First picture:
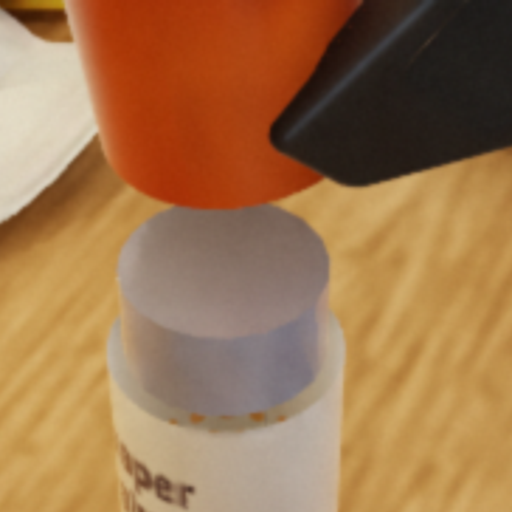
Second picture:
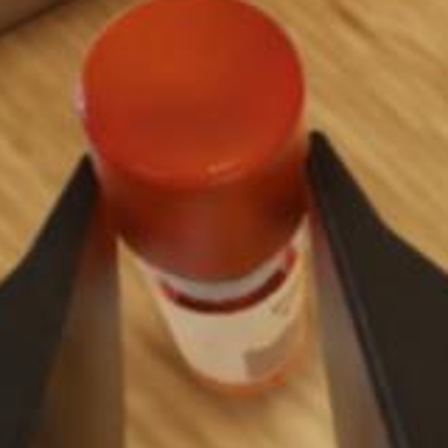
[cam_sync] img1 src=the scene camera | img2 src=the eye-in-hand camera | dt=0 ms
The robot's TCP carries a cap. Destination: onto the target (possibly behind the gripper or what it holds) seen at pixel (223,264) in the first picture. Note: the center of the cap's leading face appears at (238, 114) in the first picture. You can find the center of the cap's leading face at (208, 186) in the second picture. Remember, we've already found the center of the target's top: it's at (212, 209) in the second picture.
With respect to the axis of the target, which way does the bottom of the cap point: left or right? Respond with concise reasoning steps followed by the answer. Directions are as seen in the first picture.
Bottom at (238, 114)
10 mm back along its center line: (222, 29)
If it were straight, that would be at (237, 25)
The difference has a component of 15.3 px left
At about 10.91 px/mm, that's 15.3 / 10.91 = 1.4 mm
Its rear end leans asin(1.4 / 10) = 8° that way, so its bottom points right
So: right

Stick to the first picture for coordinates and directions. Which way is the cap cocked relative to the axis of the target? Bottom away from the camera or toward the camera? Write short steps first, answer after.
If it were straight, the cap would be seen about 54° from end-on
It's seen about 51° from end-on
Its rear end leans 54 - 51 = 3° toward the camera, so its bottom points away from the camera
So: away

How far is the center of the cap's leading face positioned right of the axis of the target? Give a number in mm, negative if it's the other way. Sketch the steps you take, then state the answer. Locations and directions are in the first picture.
Bottom at (238, 114), target at (223, 264)
Gap along the axis ≈ 18.1 mm
Pushed straight on, it lands at (241, 258)
Its miss has a component of 18.3 px right
Scale that way ≈ 9.75 px/mm
Offset = 18.3 / 9.75 = 1.9 mm
So: +1.9
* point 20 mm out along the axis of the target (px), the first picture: (218, 104)
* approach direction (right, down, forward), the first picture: [-0.01, 0.70, 0.71]
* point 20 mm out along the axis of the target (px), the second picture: (205, 166)
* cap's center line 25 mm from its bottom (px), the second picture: (195, 91)
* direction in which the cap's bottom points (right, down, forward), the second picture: [0.06, 0.53, 0.84]
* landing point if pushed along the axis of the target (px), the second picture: (214, 223)

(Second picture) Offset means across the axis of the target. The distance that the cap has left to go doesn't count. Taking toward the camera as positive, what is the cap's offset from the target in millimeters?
2.1 mm

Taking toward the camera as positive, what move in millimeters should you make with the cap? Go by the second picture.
-2.1 mm
